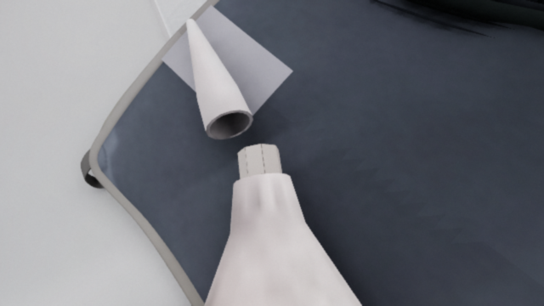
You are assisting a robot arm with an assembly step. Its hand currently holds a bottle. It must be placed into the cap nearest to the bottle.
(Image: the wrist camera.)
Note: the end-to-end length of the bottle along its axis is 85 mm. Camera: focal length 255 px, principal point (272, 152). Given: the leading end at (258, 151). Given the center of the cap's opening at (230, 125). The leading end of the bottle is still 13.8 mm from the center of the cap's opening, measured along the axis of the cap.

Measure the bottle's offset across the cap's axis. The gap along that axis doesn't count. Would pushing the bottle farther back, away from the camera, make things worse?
No
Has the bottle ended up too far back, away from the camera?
No
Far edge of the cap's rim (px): (234, 135)
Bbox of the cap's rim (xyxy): [209, 112, 249, 137]
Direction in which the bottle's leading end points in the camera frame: [-0.14, -0.93, 0.33]
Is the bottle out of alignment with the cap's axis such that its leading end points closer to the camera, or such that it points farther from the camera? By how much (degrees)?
Closer, 4°
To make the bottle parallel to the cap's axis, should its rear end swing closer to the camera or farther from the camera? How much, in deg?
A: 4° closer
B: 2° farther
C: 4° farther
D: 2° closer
A
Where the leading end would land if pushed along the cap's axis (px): (242, 113)
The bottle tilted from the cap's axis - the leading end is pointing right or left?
Right
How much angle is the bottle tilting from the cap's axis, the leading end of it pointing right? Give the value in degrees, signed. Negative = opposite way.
14
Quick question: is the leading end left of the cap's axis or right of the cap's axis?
Right
